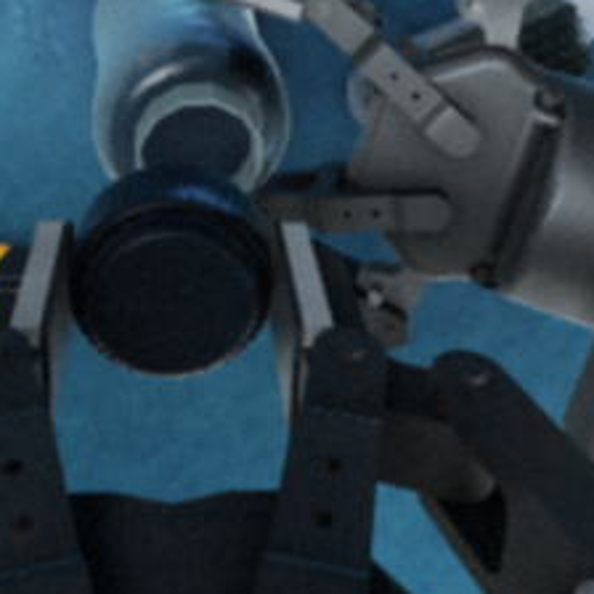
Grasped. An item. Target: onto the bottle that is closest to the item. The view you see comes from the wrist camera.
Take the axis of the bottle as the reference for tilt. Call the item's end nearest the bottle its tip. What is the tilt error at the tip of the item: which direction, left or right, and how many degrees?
Right, 4°
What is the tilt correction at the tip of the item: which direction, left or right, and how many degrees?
Left, 4°
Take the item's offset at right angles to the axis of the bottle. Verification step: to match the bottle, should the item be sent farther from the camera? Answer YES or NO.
YES
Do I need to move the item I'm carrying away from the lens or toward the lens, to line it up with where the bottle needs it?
I need to move it away from the lens.
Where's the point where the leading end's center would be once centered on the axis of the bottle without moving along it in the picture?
(220, 278)
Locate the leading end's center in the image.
(172, 250)
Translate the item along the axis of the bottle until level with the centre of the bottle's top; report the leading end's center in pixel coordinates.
(160, 135)
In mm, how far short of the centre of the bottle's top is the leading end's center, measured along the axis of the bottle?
57 mm
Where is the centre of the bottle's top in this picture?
(199, 159)
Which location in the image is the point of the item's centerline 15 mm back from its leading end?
(171, 291)
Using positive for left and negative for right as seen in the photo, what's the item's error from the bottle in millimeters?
+9 mm
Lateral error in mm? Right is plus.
-9 mm
